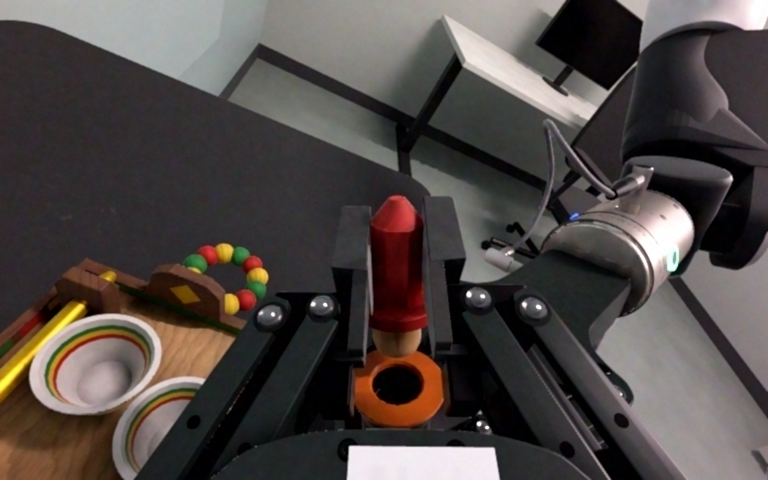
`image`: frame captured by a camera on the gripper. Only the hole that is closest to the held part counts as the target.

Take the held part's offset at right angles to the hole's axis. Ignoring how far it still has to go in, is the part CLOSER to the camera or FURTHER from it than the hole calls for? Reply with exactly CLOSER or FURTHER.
FURTHER
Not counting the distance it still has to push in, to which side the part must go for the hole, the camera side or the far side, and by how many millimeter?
To the camera side, 8 mm.
